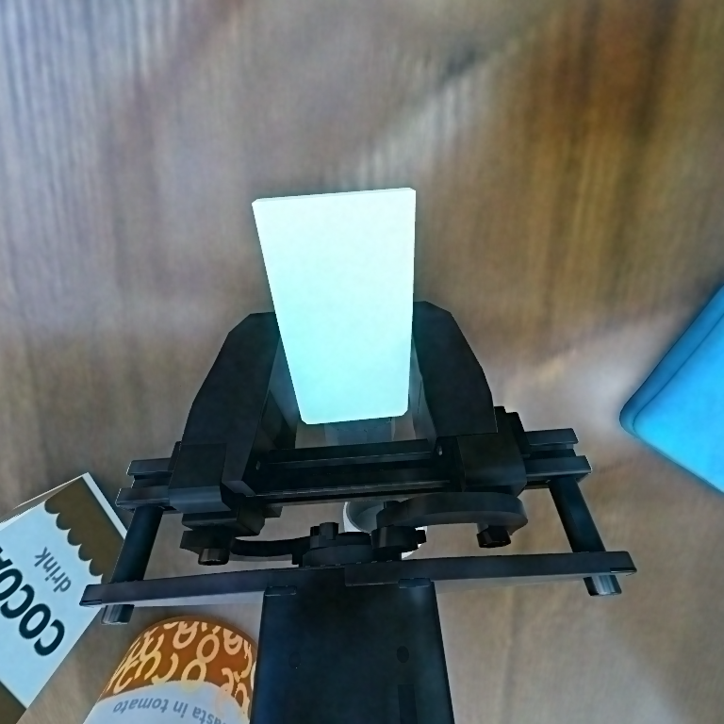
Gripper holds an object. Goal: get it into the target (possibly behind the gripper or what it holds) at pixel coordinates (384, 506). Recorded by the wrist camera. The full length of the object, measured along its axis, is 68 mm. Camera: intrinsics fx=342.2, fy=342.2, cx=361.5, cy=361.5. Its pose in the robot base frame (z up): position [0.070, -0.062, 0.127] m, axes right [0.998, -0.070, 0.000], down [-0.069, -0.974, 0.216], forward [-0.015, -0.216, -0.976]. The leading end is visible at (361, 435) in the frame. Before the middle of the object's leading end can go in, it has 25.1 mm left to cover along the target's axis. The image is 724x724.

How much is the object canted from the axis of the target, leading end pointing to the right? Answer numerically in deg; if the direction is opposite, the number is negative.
0
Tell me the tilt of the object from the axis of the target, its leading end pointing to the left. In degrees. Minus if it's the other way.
0
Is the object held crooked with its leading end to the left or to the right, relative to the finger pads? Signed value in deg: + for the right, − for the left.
0
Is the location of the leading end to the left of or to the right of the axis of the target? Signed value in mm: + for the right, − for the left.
-6
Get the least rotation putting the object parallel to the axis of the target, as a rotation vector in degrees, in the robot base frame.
[0, 0, 0]
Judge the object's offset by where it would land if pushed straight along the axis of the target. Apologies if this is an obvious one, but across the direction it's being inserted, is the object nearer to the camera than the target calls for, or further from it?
further
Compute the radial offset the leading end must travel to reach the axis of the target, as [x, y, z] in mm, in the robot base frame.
[5.9, -0.2, 2.9]
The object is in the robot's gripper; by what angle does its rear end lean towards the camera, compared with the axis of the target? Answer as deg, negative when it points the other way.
0
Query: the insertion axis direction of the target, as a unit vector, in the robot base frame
[0.00, -1.00, -0.06]
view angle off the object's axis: 61°
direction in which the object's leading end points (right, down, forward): [0.08, 0.96, 0.28]
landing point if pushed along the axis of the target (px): (366, 501)
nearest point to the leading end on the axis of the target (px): (380, 438)
